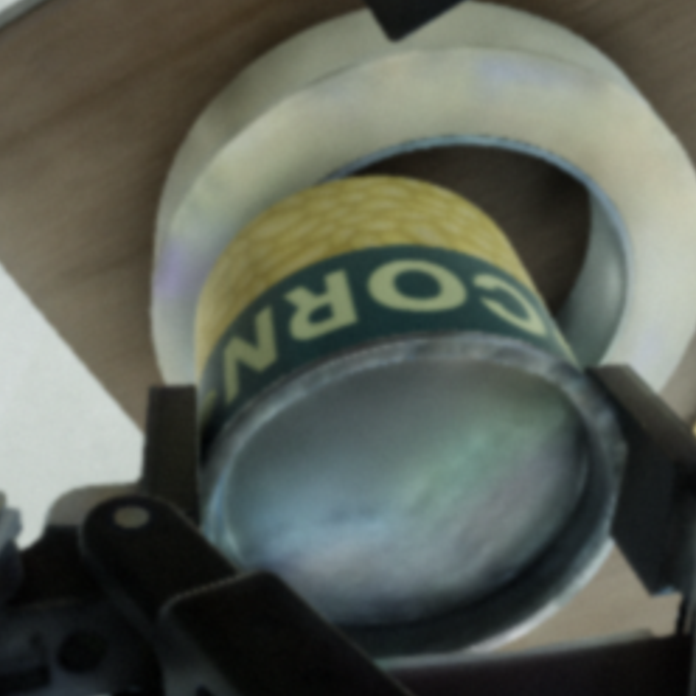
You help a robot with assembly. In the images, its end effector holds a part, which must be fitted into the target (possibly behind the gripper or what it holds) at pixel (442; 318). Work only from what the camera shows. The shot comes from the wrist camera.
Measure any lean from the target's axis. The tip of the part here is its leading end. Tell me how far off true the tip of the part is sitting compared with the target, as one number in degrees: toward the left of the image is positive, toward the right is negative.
2°
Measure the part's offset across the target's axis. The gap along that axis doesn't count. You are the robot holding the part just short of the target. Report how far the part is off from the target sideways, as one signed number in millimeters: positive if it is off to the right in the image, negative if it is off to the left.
-15.2 mm
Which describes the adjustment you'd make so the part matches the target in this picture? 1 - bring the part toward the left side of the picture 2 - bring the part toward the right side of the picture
2
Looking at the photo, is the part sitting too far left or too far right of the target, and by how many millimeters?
Too far left, 15.2 mm
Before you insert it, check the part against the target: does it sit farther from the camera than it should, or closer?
Closer
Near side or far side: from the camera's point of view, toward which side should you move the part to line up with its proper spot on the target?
Far side
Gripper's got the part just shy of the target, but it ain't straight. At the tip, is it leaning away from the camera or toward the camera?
Away
